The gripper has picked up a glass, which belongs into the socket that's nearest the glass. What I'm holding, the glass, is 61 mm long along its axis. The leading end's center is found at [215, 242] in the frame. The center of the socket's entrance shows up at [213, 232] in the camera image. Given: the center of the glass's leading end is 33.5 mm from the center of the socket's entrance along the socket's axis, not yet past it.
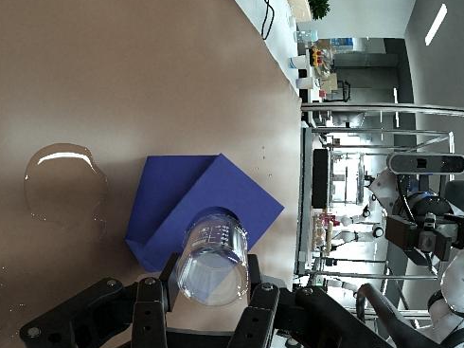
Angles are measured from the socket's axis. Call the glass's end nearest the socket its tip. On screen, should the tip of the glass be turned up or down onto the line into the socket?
down
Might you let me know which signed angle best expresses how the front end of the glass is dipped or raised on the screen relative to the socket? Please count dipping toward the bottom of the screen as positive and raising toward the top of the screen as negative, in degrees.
-6°
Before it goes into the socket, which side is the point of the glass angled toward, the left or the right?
It's angled toward the right.
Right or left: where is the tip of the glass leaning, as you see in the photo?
right
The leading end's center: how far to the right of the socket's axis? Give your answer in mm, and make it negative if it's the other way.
0.2
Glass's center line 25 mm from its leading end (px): [213, 256]
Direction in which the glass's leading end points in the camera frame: [-0.01, -0.12, 0.99]
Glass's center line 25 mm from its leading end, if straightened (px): [217, 252]
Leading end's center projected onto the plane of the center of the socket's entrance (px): [213, 232]
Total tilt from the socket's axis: 9°
